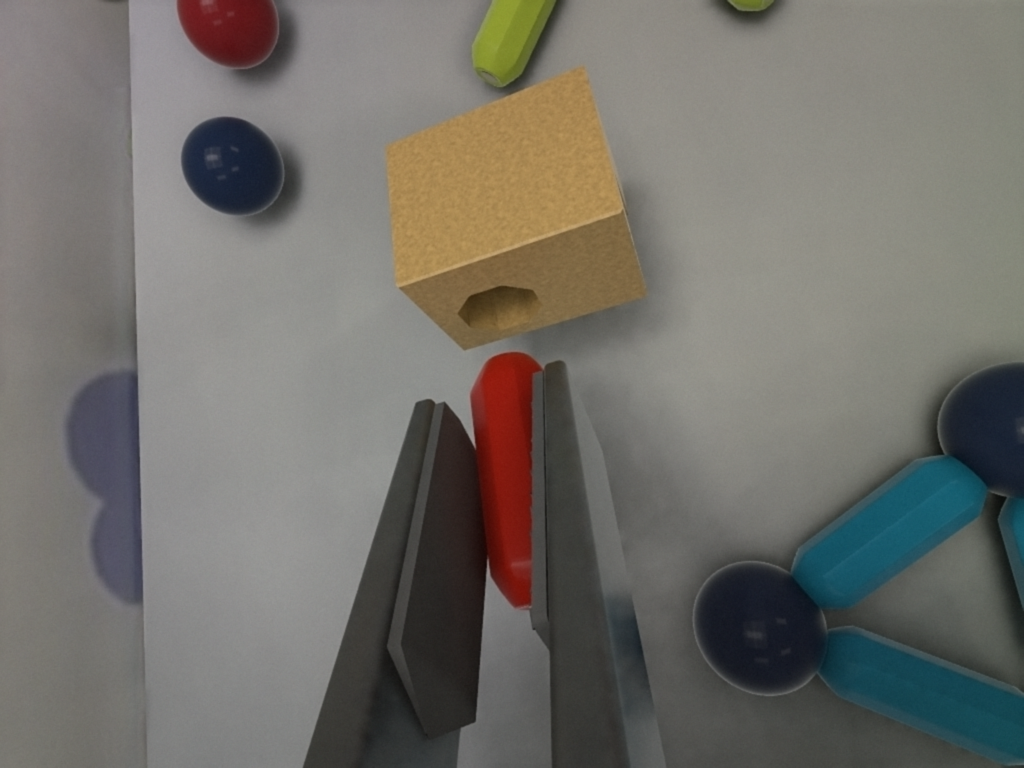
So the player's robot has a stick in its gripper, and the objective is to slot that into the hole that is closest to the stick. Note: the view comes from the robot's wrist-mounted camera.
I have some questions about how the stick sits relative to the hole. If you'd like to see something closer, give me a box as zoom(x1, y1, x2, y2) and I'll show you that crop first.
zoom(340, 140, 710, 510)
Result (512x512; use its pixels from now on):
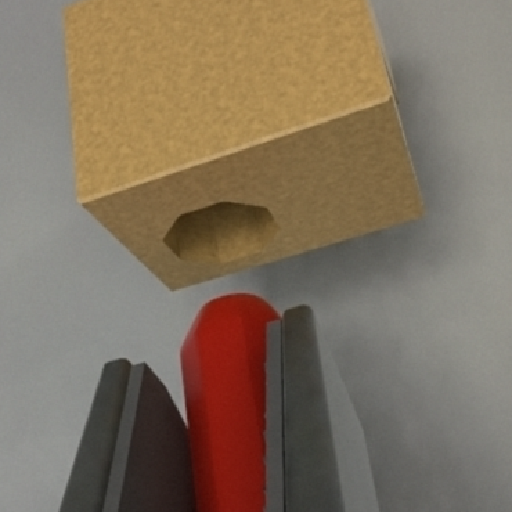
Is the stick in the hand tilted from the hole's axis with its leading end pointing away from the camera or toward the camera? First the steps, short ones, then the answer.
If it were straight, the stick would be seen about 64° from end-on
It's seen about 61° from end-on
Its tail end leans 64 - 61 = 3° toward the camera, so its leading end points away from the camera
Answer: Away
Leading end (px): (233, 310)
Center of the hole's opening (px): (221, 234)
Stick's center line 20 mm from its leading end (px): (250, 427)
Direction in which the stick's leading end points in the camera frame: [-0.13, -0.88, 0.45]
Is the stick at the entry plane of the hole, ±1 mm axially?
No
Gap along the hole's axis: 14.0 mm
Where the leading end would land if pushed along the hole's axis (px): (221, 234)
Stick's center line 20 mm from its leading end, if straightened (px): (251, 429)
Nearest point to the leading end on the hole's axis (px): (233, 310)
